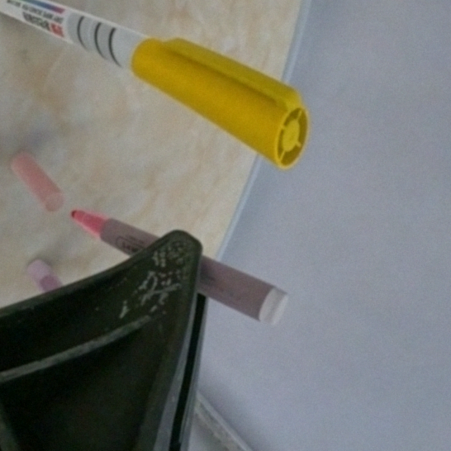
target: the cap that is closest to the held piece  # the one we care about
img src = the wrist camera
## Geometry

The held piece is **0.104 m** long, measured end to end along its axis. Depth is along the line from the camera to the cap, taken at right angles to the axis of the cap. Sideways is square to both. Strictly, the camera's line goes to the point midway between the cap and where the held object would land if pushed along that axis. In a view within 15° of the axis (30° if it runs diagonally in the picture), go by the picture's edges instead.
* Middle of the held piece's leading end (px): x=71, y=212
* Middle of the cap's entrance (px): x=55, y=202
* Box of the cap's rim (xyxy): [45, 193, 64, 211]
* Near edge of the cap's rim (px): x=50, y=196
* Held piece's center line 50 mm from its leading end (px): x=151, y=250
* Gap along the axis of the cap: 11.4 mm
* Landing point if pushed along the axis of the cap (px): x=59, y=198
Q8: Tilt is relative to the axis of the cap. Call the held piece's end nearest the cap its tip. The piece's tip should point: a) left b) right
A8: b
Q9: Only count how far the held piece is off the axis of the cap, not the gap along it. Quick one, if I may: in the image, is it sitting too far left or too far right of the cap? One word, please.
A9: right
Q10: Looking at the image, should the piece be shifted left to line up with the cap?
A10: Yes
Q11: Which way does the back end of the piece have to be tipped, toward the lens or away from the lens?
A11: Away from the lens
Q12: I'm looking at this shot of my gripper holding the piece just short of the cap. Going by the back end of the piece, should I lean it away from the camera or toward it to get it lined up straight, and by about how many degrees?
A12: Away from the camera, 11°
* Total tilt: 19°
